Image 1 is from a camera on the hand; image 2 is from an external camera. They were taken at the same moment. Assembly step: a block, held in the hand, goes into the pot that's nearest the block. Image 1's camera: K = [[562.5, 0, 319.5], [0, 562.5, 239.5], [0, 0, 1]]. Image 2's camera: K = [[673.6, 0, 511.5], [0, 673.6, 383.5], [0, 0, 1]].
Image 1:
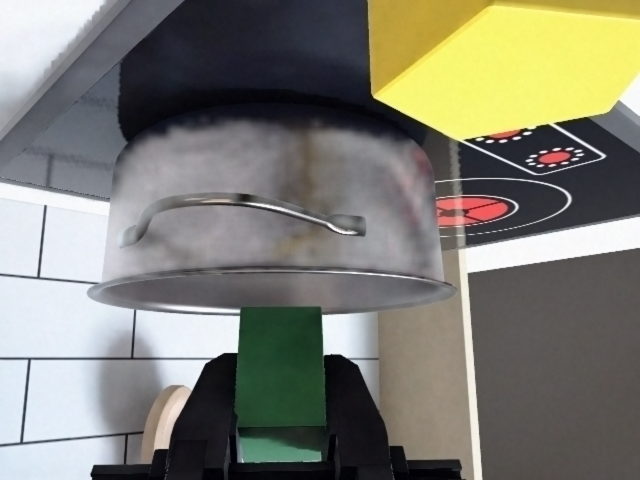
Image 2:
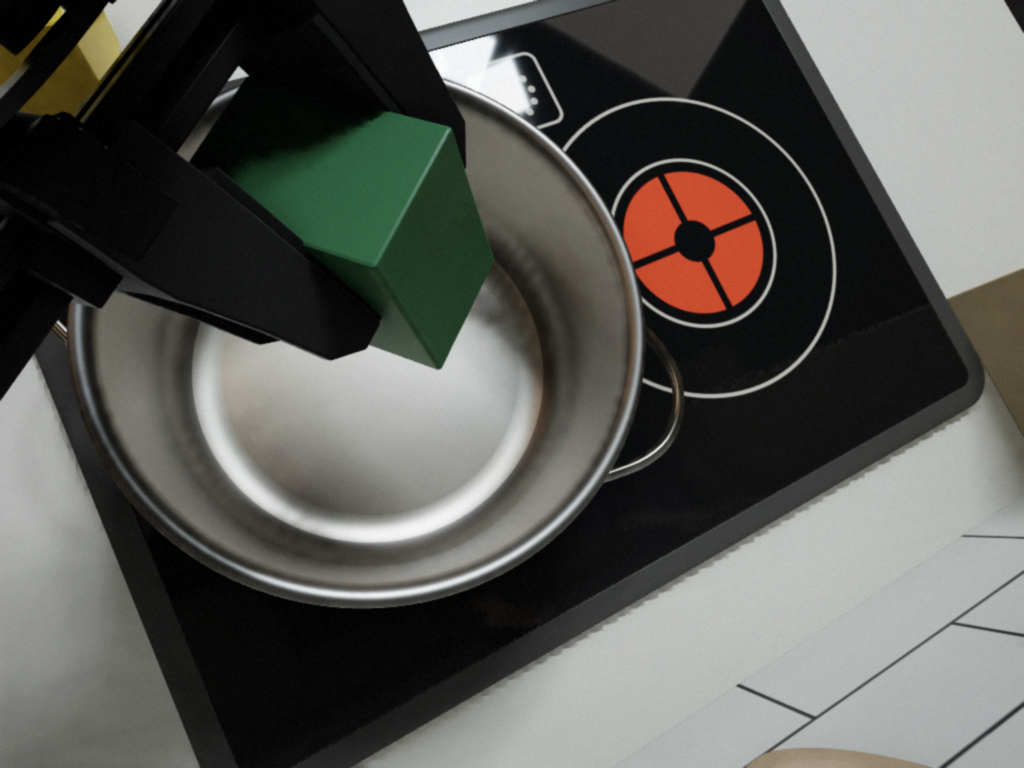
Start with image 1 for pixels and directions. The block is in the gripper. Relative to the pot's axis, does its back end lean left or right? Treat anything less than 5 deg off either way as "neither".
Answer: neither
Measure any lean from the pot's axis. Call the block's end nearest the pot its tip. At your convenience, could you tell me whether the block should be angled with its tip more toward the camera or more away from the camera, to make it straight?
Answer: Toward
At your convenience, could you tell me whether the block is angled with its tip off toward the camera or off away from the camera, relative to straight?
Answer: Away
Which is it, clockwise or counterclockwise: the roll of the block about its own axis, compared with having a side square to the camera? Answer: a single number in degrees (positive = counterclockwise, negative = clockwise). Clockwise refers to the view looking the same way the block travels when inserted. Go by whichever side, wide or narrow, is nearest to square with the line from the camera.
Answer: 1
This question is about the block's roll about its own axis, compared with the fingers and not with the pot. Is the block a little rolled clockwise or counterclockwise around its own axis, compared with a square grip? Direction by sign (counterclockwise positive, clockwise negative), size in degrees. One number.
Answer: 1
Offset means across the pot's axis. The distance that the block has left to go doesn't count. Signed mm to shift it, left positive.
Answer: 2 mm
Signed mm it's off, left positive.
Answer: -2 mm
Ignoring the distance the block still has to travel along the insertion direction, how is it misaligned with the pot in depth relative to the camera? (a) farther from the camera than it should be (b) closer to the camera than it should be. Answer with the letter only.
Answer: b
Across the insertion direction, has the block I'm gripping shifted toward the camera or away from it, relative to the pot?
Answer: It has shifted toward the camera.
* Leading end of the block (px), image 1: (282, 332)
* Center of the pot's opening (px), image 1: (276, 300)
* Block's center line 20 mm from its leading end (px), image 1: (281, 389)
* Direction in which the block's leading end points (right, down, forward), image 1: [-0.03, -0.82, 0.57]
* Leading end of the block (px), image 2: (384, 286)
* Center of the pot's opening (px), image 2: (382, 312)
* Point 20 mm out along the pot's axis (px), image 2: (385, 279)
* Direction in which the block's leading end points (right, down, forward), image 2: [0.15, 0.36, 0.92]
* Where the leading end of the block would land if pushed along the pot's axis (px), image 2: (383, 304)
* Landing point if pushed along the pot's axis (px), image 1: (282, 300)
